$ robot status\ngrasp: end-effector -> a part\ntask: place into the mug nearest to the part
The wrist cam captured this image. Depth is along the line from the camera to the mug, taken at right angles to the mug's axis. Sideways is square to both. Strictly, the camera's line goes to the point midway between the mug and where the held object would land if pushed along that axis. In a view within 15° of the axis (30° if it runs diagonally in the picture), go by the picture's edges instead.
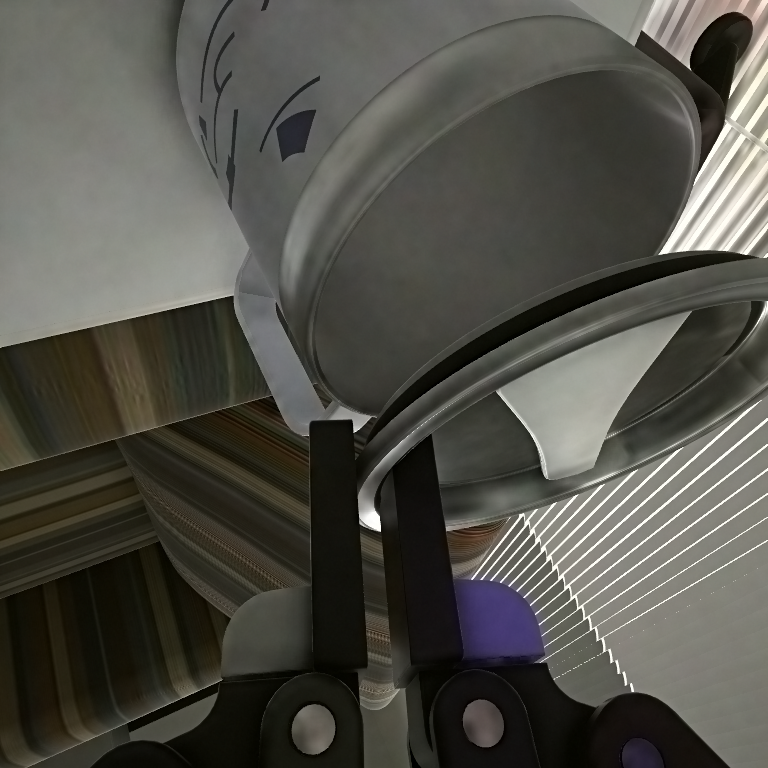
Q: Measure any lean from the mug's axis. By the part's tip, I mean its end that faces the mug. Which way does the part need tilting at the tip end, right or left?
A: Left
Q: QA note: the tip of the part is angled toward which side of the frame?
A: Right
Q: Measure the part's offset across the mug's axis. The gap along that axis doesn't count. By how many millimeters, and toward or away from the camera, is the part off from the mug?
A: 6 mm away from the camera.
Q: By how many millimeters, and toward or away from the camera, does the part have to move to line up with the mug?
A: 6 mm toward the camera.
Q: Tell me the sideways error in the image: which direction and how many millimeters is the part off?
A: Left, 6 mm
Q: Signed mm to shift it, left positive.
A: -6 mm
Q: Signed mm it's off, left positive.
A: 6 mm
